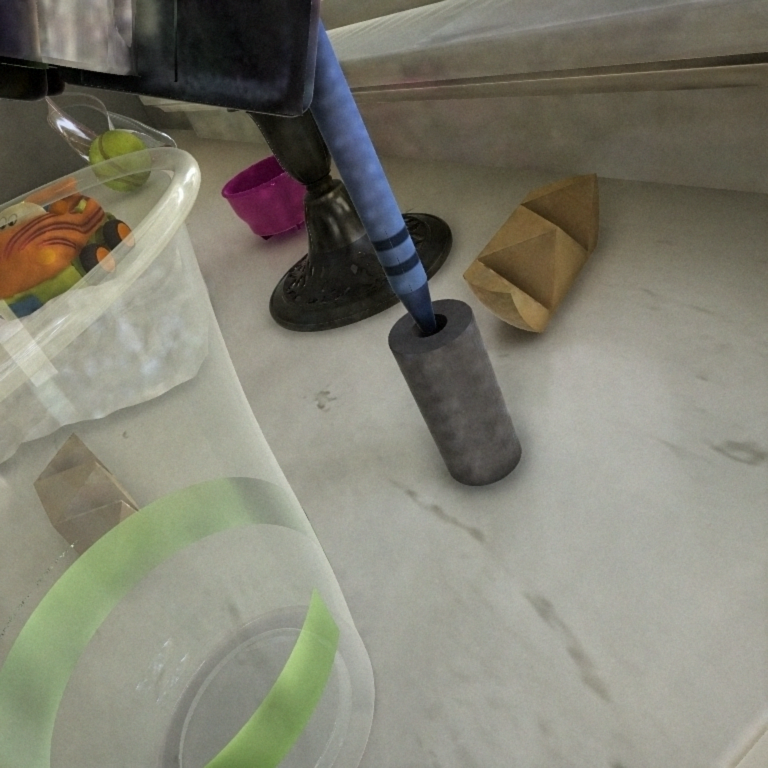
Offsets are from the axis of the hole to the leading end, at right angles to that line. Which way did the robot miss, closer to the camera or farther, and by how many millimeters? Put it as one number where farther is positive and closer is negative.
-5.3 mm
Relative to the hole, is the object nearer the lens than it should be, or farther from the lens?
Nearer
